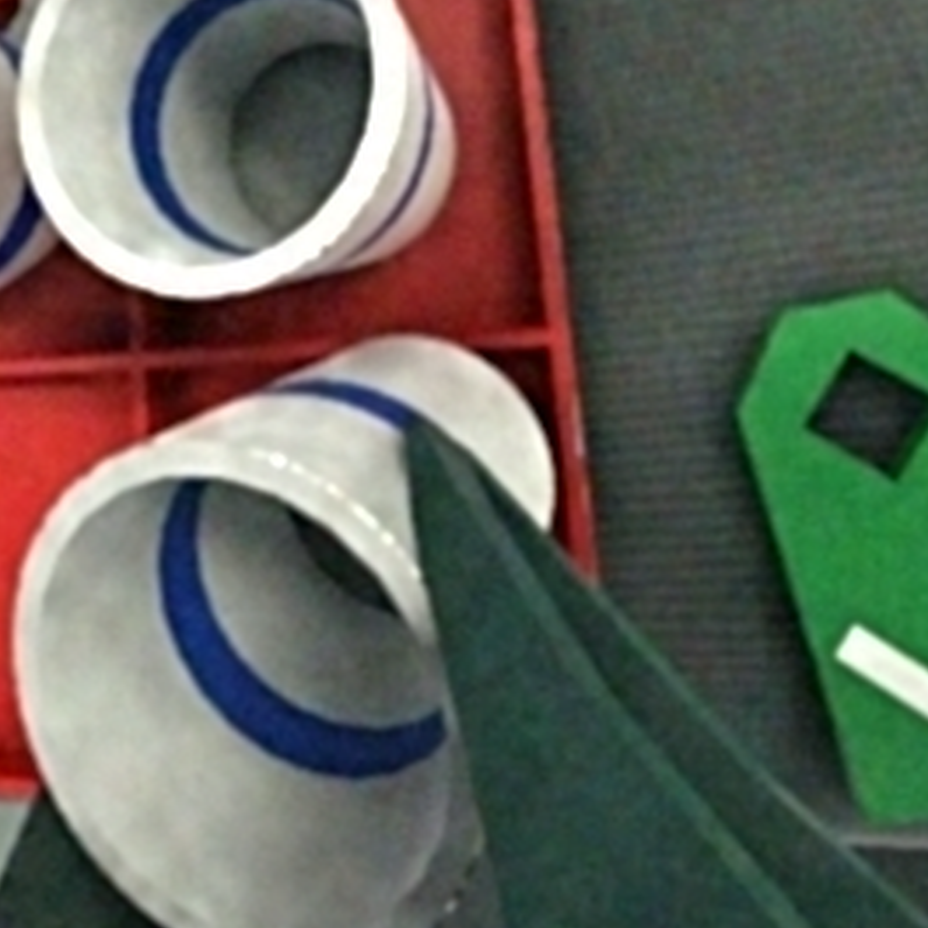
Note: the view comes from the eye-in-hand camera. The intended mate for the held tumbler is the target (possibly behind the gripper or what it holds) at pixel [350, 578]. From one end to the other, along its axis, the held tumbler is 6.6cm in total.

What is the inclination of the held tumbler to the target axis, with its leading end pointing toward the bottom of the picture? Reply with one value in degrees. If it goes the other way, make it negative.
-8
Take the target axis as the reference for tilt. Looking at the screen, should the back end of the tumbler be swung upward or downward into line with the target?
upward
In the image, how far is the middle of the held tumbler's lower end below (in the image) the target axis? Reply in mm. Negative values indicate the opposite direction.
-20
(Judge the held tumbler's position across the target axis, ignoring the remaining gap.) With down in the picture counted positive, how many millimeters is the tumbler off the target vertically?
-20 mm
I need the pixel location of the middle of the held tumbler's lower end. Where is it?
x=416, y=468
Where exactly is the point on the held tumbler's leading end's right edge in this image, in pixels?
x=553, y=483
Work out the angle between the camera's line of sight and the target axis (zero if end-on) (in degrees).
24°
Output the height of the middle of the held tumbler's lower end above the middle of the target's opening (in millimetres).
6 mm
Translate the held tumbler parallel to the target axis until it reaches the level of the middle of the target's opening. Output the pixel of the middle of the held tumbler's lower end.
x=422, y=461
